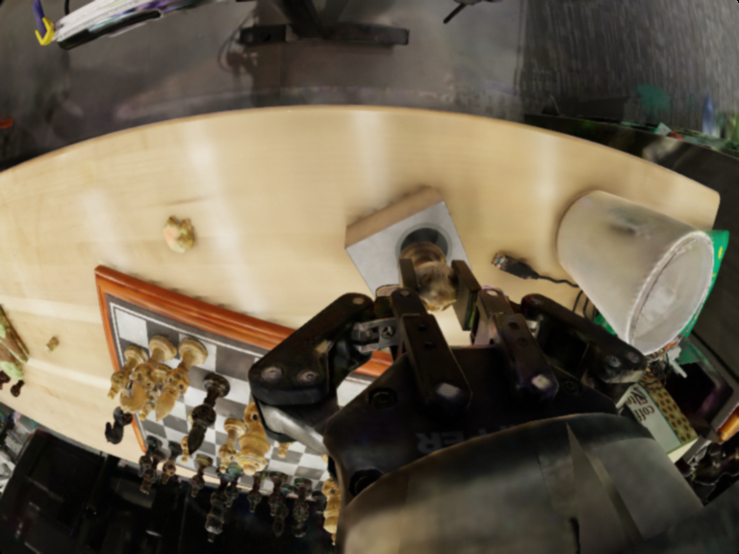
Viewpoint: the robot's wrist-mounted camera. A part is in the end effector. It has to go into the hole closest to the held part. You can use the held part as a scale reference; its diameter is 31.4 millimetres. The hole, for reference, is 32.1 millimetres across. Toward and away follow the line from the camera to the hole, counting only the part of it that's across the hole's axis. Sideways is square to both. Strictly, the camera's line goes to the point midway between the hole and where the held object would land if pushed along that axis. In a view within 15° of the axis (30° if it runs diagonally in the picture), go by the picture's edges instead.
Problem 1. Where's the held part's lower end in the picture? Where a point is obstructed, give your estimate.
x=421, y=264

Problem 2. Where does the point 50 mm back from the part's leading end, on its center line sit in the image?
x=436, y=290

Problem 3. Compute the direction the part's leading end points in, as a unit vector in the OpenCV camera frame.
[0.01, -0.29, 0.96]

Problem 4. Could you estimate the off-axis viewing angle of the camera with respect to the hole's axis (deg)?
27 degrees

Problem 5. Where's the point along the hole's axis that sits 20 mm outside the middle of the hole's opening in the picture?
x=430, y=264

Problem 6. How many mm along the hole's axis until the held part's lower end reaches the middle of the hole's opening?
8.6 mm

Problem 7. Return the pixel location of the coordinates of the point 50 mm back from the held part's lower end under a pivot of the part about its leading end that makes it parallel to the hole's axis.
x=438, y=309

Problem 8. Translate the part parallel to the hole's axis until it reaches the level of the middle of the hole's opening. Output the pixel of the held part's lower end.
x=419, y=259

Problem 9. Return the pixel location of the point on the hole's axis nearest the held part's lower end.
x=426, y=256

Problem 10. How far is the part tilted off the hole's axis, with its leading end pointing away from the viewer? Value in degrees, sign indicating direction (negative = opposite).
12

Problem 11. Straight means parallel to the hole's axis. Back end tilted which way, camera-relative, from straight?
Toward the camera.

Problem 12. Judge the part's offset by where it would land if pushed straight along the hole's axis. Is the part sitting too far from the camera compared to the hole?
Yes

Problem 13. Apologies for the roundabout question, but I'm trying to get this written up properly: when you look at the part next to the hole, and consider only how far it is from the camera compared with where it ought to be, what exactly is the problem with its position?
It's too far from the camera
